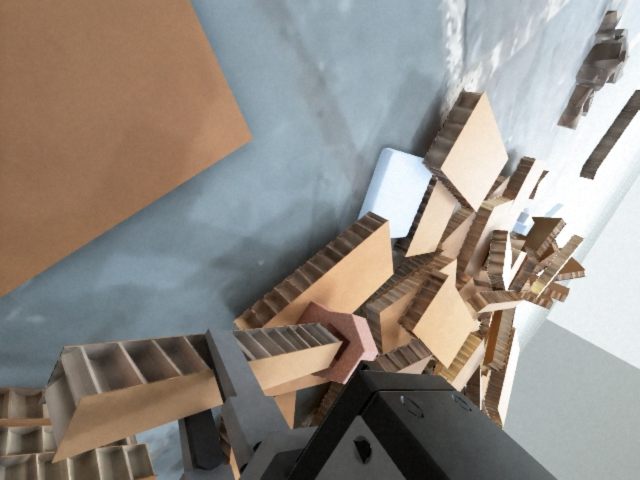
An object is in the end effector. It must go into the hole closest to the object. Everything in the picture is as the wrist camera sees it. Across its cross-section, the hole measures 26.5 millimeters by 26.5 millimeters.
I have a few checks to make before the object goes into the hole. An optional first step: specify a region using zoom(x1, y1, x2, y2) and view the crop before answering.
zoom(250, 270, 380, 400)
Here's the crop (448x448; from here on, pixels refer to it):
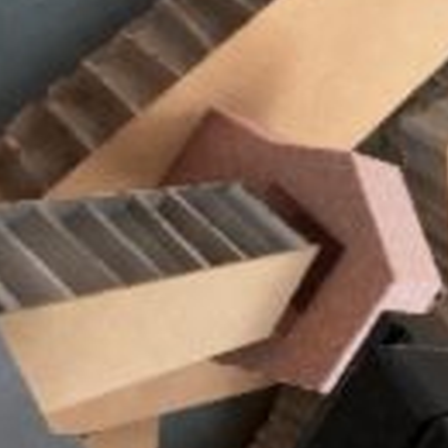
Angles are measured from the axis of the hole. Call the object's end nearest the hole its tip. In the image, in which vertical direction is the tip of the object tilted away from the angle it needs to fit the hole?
Up
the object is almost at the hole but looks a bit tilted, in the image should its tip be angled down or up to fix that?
its tip should be angled down.
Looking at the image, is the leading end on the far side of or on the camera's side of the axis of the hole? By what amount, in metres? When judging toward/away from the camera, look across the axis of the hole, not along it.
Far side, 0.0036 m
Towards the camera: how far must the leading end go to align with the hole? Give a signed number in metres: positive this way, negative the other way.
0.0036
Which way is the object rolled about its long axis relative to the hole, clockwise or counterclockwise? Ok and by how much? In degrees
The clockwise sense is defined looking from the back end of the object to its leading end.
Counterclockwise, 1.6°
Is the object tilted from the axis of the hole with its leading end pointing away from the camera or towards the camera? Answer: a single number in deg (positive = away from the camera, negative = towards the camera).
1.0
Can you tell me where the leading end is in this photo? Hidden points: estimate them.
(256, 256)
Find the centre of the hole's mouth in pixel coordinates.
(279, 256)
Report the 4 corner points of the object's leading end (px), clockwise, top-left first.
(243, 180), (320, 245), (269, 336), (196, 266)
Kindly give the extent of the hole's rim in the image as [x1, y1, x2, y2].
[216, 179, 346, 339]
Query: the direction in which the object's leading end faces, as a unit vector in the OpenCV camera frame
[0.54, 0.18, 0.82]
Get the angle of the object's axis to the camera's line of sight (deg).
32.3°
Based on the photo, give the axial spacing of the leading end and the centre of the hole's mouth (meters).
0.0049 m
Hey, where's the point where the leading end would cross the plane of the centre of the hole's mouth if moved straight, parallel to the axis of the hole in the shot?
(266, 257)
